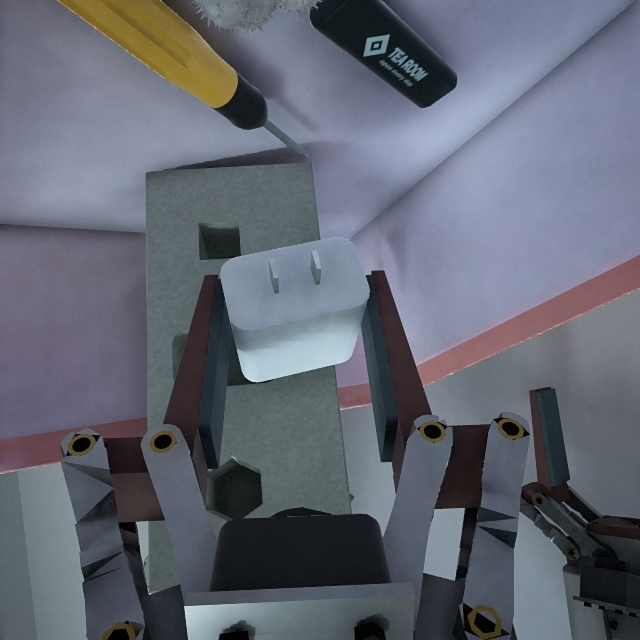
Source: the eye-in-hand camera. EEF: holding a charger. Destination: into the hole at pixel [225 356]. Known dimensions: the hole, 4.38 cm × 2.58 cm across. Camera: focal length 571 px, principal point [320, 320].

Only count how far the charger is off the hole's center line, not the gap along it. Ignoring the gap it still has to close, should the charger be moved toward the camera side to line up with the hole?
No

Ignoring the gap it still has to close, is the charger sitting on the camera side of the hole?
Yes

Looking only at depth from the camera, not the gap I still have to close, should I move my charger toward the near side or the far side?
Toward the far side.

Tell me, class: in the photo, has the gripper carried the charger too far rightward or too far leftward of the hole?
It has carried it too far rightward.

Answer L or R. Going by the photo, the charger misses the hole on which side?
R

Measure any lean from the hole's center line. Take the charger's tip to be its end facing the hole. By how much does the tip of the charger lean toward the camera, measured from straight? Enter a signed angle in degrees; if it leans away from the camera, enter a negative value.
5°

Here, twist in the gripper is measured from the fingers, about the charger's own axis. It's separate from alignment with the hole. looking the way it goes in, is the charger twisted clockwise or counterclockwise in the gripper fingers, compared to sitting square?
counterclockwise

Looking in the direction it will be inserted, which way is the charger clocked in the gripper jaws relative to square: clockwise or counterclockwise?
Counterclockwise

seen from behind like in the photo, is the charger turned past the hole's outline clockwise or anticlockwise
anticlockwise
